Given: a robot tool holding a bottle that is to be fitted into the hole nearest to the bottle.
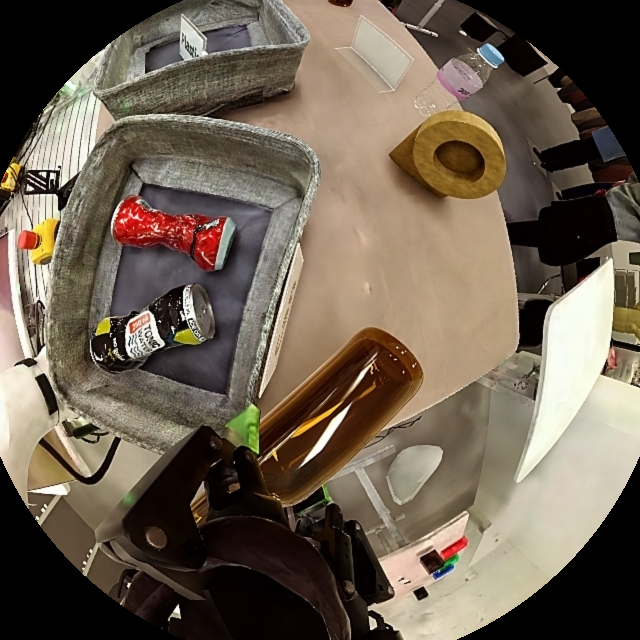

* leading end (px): (394, 354)
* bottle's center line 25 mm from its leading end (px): (367, 382)
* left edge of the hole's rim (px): (432, 157)
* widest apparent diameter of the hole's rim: 54 px
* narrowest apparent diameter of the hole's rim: 42 px
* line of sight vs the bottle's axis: 70°
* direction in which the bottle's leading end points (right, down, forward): [0.73, -0.64, 0.22]
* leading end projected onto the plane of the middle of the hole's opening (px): (446, 166)
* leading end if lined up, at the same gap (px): (414, 358)
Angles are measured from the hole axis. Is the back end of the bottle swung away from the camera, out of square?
No
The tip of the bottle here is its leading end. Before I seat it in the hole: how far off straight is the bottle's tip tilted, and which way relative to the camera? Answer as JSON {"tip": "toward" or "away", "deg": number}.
{"tip": "away", "deg": 12}
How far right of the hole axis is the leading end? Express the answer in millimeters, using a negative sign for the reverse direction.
-12.5
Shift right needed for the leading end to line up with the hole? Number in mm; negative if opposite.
12.5
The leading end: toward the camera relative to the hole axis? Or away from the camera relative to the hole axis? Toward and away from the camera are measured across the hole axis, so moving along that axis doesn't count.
away
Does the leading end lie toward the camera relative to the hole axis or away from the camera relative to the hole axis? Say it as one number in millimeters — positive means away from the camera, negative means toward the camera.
7.4
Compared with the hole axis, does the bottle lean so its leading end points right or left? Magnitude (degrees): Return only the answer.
21° right
